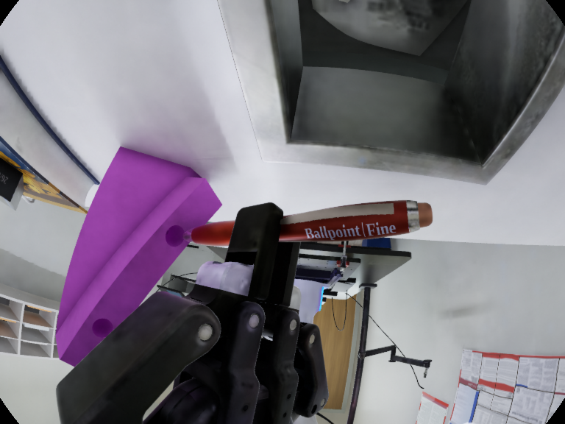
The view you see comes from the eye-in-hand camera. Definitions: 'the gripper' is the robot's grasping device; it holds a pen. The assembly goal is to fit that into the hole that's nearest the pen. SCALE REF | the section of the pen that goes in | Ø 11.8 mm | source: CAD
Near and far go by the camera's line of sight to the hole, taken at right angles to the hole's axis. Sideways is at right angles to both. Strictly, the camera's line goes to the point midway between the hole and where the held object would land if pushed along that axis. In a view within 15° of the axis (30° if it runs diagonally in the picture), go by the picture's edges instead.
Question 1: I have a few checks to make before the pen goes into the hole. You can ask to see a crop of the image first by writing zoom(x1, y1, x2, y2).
zoom(160, 190, 260, 290)
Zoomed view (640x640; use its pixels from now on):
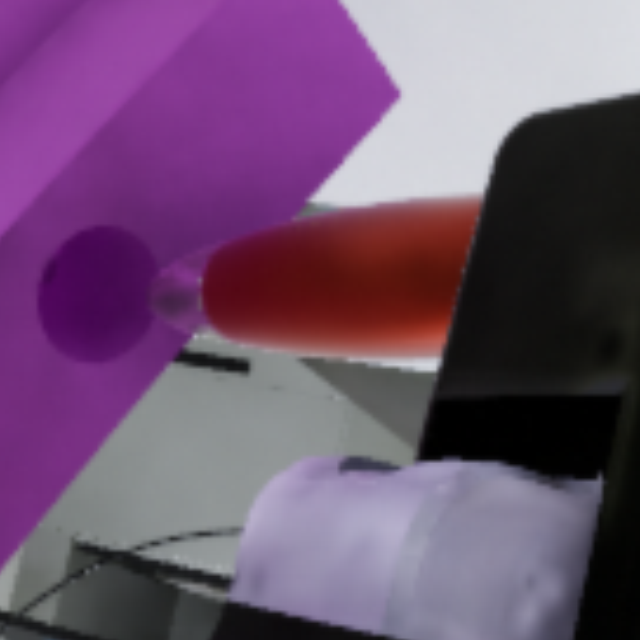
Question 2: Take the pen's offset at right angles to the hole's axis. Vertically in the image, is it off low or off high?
High
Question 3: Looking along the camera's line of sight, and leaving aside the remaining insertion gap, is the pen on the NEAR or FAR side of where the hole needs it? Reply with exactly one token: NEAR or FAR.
FAR
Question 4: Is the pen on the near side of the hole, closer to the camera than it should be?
No
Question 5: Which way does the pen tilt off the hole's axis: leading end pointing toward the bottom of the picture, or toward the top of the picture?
Down
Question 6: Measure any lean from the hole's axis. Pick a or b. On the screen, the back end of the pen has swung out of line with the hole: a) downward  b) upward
b
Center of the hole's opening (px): (100, 295)
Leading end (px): (160, 296)
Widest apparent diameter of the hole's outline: 140 px
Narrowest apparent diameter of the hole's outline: 118 px
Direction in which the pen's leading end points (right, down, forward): [-0.82, 0.11, 0.56]
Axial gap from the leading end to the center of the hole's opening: 1.7 mm
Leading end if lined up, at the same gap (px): (107, 299)
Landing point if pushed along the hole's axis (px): (152, 293)
